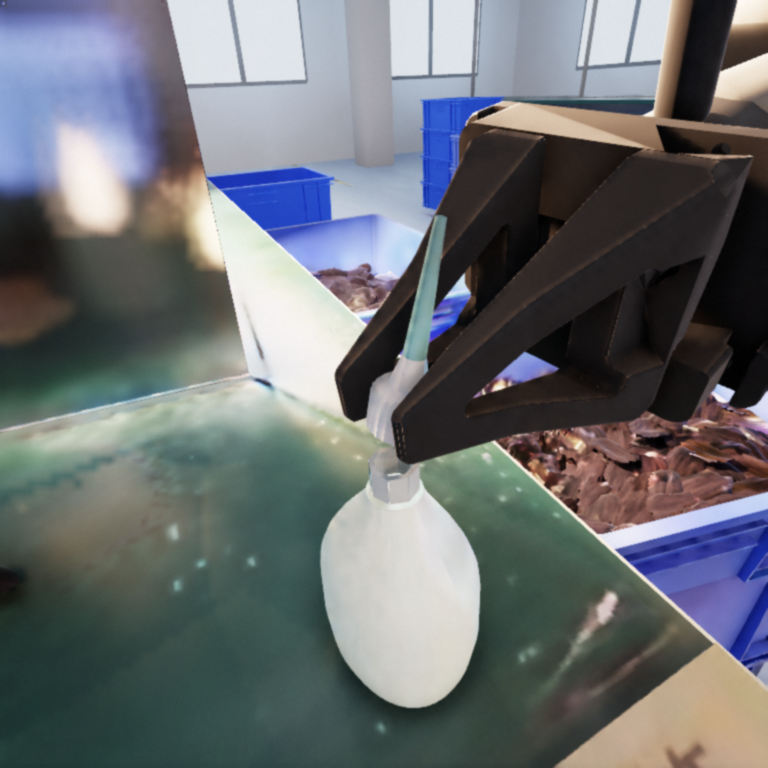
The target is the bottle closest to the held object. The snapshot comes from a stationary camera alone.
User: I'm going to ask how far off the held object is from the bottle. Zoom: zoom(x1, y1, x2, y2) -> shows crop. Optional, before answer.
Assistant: zoom(190, 170, 520, 500)
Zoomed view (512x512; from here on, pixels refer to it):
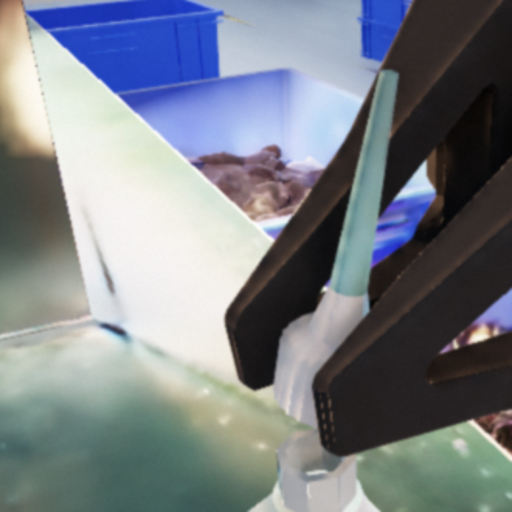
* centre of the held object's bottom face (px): (327, 397)
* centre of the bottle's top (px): (316, 453)
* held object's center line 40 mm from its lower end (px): (378, 129)
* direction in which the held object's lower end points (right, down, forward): [-0.13, 0.85, 0.51]
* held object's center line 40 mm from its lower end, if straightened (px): (319, 128)
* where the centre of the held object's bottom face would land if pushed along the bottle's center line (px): (328, 447)

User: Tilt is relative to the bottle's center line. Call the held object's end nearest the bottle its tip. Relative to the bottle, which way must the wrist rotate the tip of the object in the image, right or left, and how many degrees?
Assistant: Right, 10 degrees

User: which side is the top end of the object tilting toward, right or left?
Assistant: right

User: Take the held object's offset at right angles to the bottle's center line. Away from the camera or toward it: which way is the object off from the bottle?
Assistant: away

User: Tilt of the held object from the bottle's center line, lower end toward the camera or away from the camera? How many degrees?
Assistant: toward, 1°

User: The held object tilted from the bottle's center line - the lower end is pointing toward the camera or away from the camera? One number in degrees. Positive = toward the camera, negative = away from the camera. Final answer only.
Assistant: 1
